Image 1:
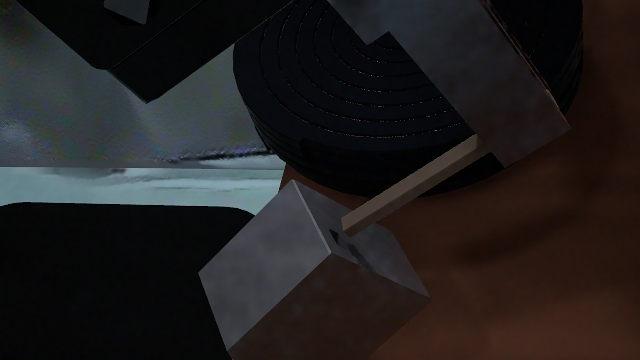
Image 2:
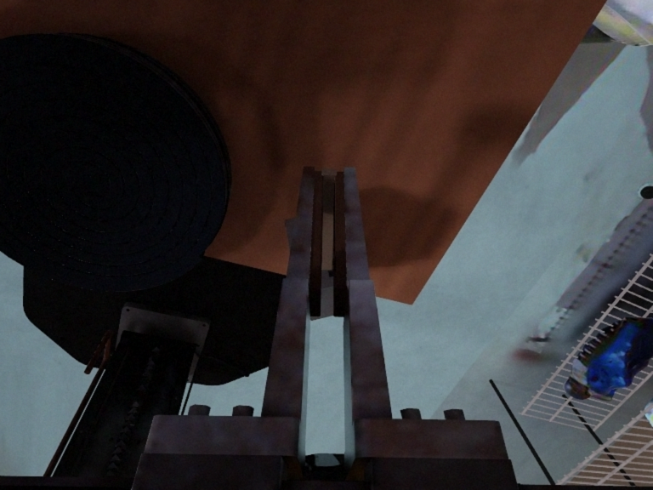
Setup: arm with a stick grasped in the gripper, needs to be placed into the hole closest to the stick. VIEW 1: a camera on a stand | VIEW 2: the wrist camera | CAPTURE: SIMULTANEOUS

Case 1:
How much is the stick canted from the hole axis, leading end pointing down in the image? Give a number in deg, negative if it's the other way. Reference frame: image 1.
-11
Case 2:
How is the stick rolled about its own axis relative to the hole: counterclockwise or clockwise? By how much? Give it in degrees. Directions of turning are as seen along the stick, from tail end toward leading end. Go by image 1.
13° clockwise
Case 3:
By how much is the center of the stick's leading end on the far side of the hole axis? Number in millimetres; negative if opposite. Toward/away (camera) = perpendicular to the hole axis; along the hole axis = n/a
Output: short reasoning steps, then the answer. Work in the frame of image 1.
Image 1: leading end at (345,227), hole at (337,239)
Image 2: leading end at (326,267), hole at (334,272)
Let g be the gap along the axis, d the offset away from image 1's camera, and s the offset downward in image 1
s ≈ -0.6 mm
In image 1 it looks 3.2 mm out along the axis: 0.95 g + 0.32 d = 3.2
In image 2 it looks -2.7 mm across the axis (right is positive): -0.63 d + 0.78 s = -2.7
Solving: g = 2.2 mm, d = 3.5 mm
Final answer: +3.5
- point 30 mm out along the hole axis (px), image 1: (429,152)
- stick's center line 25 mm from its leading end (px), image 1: (432,173)
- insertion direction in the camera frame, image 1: [-0.68, 0.67, 0.29]
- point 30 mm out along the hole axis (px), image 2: (325,238)
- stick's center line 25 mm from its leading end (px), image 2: (327,232)
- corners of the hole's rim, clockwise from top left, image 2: (327,270), (339,267), (341,274), (329,277)
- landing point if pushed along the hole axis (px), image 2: (327,269)
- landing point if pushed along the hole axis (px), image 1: (339,234)
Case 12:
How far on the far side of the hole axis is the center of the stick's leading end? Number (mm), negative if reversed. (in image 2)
+2.4
